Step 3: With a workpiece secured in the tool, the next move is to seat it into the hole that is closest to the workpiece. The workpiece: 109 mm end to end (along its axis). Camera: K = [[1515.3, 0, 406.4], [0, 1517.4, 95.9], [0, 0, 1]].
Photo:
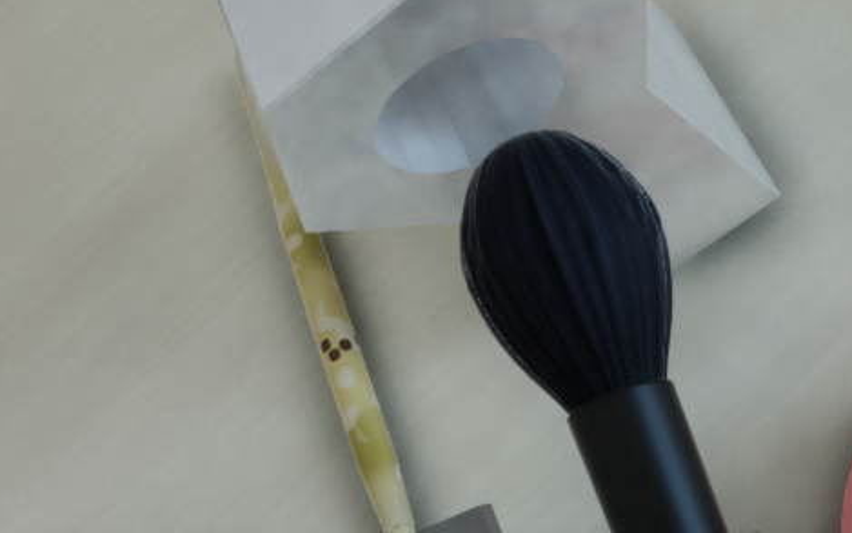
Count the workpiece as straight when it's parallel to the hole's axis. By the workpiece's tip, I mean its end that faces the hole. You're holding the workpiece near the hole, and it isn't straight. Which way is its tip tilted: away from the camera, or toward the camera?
toward

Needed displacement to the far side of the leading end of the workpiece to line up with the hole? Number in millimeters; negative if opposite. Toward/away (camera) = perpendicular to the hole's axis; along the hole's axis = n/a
-5.6

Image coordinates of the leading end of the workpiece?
[519, 141]

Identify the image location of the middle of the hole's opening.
[470, 108]

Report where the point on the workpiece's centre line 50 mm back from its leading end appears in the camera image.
[653, 490]

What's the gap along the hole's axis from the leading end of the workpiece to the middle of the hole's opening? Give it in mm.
4.8 mm

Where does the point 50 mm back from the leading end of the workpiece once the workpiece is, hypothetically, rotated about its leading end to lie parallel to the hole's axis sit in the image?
[680, 459]

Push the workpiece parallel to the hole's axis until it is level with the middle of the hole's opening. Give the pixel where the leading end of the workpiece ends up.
[506, 115]
